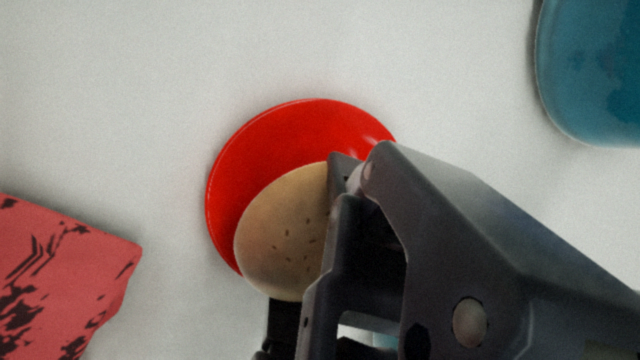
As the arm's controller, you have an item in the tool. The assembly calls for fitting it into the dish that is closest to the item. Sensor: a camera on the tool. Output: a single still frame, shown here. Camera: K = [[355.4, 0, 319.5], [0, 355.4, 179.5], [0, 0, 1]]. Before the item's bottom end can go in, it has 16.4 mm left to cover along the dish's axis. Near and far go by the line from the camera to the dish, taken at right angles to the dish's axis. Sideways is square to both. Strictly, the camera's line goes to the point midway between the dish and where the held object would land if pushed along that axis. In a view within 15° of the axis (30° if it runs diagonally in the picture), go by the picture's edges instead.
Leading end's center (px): [311, 224]
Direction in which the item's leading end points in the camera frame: [-0.37, -0.57, 0.73]
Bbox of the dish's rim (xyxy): [217, 115, 393, 283]
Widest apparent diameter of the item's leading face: 155 px
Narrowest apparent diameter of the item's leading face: 103 px
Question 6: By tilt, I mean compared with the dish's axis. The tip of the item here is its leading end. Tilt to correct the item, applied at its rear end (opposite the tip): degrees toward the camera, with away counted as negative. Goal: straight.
20°
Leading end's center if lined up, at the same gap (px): [319, 220]
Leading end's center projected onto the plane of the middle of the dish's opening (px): [303, 209]
